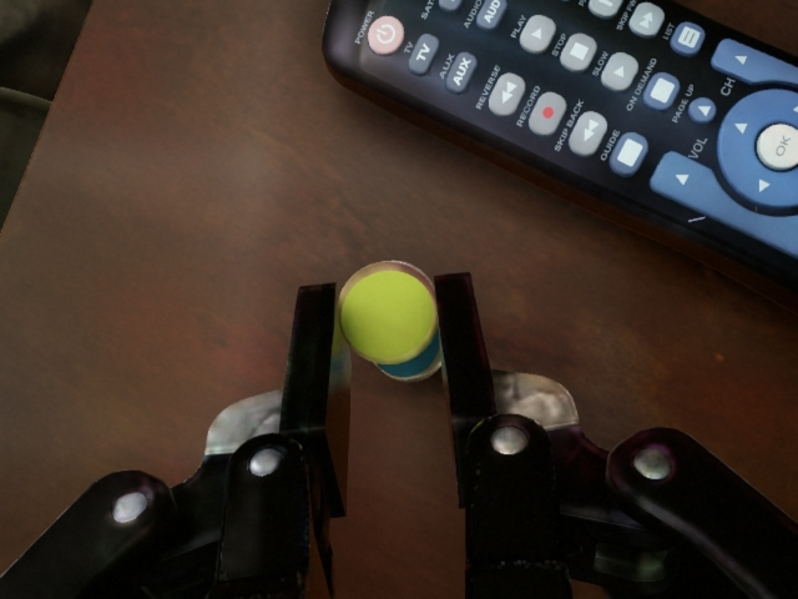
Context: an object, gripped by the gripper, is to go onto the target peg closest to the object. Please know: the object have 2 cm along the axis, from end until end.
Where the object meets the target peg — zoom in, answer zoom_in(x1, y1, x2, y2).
zoom_in(260, 210, 480, 430)
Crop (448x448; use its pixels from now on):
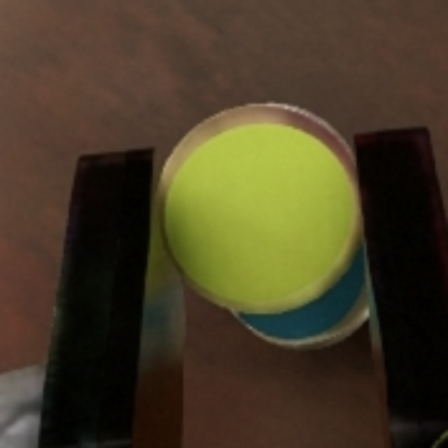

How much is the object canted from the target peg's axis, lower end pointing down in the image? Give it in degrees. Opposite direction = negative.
-11.4

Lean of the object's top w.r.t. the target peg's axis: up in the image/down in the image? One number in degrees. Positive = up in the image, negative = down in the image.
-11.4

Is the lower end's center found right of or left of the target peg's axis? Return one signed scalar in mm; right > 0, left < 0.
-2.4

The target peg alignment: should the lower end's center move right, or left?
right

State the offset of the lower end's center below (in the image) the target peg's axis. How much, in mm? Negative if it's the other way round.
-4.7

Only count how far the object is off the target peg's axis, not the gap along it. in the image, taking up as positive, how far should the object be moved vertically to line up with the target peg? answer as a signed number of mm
-4.7 mm

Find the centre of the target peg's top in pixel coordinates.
[298, 255]

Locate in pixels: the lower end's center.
[269, 196]

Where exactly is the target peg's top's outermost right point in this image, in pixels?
[385, 254]

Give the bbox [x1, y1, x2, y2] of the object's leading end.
[176, 103, 363, 288]

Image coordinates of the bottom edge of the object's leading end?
[270, 289]

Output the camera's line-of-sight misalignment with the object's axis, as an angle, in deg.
4.4

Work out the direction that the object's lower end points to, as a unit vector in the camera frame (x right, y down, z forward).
[0.04, -0.05, 1.00]

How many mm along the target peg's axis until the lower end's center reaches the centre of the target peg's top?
Can't tell exactly from nearly end-on: roughly 6 to 24 mm. A look from the side would help.

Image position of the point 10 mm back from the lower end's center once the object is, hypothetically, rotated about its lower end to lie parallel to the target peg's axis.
[264, 182]

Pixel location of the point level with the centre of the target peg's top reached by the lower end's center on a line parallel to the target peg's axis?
[275, 210]
